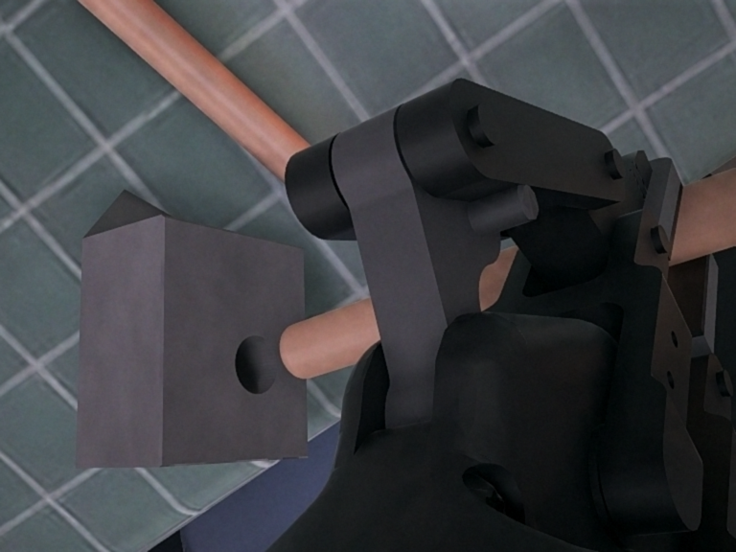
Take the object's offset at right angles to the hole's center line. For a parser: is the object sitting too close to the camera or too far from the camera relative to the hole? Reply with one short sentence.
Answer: It is too far from the camera.
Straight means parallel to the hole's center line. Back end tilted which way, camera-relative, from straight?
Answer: Away from the camera.
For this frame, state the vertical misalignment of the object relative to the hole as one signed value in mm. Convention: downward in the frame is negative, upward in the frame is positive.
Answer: +2 mm
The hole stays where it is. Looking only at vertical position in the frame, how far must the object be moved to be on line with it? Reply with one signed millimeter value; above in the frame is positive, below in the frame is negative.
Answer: -2 mm
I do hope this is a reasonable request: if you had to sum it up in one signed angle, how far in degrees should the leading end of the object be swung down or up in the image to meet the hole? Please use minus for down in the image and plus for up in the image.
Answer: +9°
